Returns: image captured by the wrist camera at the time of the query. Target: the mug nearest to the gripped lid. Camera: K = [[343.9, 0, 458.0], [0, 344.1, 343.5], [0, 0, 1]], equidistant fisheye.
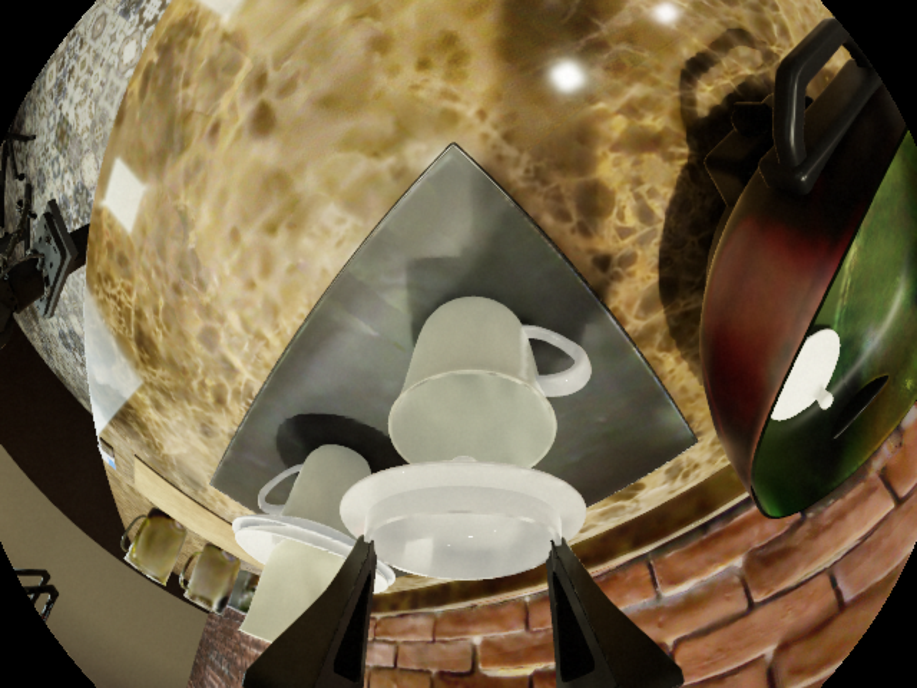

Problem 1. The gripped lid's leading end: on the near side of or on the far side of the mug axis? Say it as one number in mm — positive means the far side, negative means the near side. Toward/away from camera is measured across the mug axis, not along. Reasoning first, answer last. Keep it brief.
Leading end at (464, 460), mug at (472, 437)
Gap along the axis ≈ 19.8 mm
Pushed straight in, it lands at (465, 429)
Its miss has a component of 8.1 px to the near side
Scale that way ≈ 1.29 px/mm
Offset = 8.1 / 1.29 = 6.3 mm
=> -6.3
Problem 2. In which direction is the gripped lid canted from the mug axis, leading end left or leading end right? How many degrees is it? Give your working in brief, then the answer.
Leading end at (464, 460)
30 mm back along its center line: (463, 517)
If it were straight, that would be at (461, 517)
The difference has a component of 1.5 px right
At about 2.46 px/mm, that's 1.5 / 2.46 = 0.6 mm
Its rear end leans asin(0.6 / 30) = 1° that way, so its leading end points left
=> 1° left
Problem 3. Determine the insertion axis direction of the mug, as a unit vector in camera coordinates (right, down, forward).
[0.04, -0.55, 0.83]
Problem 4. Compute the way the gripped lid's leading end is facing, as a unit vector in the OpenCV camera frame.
[0.02, -0.56, 0.83]
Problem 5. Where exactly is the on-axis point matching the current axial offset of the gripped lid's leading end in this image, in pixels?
(471, 468)
